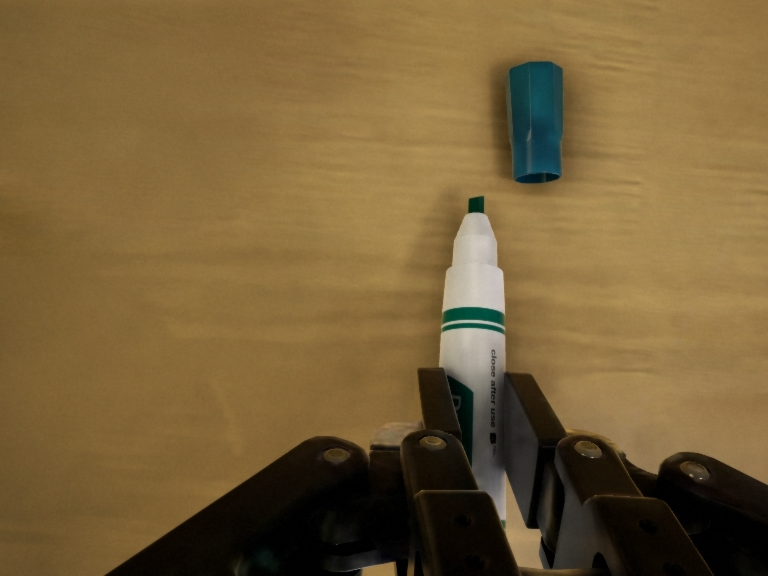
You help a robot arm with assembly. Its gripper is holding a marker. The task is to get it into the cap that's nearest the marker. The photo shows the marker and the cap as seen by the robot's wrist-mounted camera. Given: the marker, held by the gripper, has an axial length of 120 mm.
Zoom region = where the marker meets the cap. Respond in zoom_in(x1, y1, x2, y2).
zoom_in(340, 90, 580, 330)
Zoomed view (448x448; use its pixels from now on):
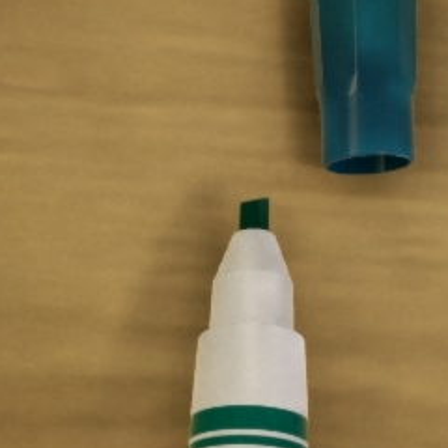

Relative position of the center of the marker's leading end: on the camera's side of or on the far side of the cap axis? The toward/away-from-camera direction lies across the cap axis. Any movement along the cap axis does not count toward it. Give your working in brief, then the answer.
Leading end at (257, 194), cap at (368, 164)
Gap along the axis ≈ 5.9 mm
Pushed straight in, it lands at (256, 157)
Its miss has a component of 14.6 px towards the camera
Scale that way ≈ 1.47 px/mm
Offset = 14.6 / 1.47 = 9.9 mm
Answer: camera's side

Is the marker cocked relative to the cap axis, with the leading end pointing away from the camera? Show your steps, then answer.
If it were straight, the marker would be seen about 78° from end-on
It's seen about 64° from end-on
Its tail end leans 78 - 64 = 14° towards the camera, so its leading end points away from the camera
Answer: yes

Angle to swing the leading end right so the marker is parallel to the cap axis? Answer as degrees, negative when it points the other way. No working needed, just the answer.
-2

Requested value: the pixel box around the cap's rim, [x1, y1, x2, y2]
[327, 155, 409, 174]

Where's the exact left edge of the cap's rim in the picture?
(327, 167)

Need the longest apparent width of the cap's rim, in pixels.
83 px

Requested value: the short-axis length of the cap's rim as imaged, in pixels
18 px

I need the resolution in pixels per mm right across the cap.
6.4

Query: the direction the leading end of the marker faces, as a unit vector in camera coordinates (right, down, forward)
[0.07, -0.95, 0.31]
